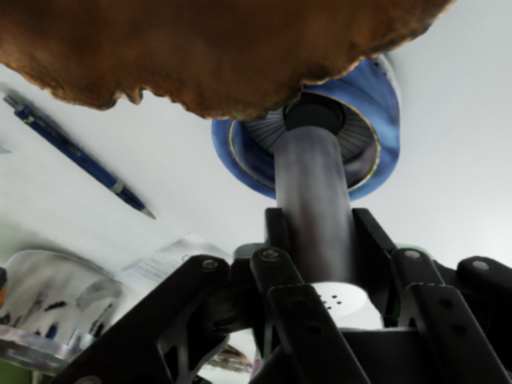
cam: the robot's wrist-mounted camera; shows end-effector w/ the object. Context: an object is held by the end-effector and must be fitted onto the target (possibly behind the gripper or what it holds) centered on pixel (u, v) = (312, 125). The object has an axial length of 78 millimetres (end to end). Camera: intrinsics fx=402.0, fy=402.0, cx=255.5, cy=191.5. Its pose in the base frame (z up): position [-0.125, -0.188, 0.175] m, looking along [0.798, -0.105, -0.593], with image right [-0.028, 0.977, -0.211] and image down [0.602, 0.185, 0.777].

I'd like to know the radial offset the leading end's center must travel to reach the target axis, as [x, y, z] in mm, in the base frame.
[1.5, 0.4, 0.0]
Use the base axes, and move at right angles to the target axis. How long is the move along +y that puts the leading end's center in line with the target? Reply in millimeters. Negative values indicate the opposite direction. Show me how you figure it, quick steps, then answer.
Move right ≈ 0.4 mm, along [0.00, 1.00, 0.00]
Move to the far side ≈ 1.5 mm, along [1.00, 0.00, 0.00]
y: 0.4 × 1.0 + 1.5 × 0.0 = 0.4 mm
So: 0.4
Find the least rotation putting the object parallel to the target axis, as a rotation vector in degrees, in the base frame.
[12, 3, 0]
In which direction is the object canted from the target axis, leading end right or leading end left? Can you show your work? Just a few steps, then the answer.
Leading end at [306, 151]
50 mm back along its center line: [316, 236]
If it were straight, that would be at [289, 237]
The difference has a component of 25.9 px right
At about 2.46 px/mm, that's 25.9 / 2.46 = 10.5 mm
Its tail end leans asin(10.5 / 50) = 12° that way, so its leading end points left
So: Left
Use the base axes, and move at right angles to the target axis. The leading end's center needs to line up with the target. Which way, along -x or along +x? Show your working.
Move right ≈ 0.4 mm, along [0.00, 1.00, 0.00]
Move to the far side ≈ 1.5 mm, along [1.00, 0.00, 0.00]
x: 0.4 × 0.0 + 1.5 × 1.0 = 1.5 mm
So: +x
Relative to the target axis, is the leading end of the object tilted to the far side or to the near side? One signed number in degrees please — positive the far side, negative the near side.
3
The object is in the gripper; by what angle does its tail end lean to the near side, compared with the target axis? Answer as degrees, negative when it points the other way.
3
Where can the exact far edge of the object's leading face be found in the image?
[302, 172]
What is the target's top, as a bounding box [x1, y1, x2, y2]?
[284, 102, 341, 145]
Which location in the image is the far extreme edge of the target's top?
[308, 145]
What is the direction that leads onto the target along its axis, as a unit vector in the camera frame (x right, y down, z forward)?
[0.21, -0.78, 0.59]
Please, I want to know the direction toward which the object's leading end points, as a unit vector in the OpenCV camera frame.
[0.00, -0.76, 0.64]
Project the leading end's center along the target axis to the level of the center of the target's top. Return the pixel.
[311, 123]
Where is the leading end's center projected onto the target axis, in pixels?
[306, 153]
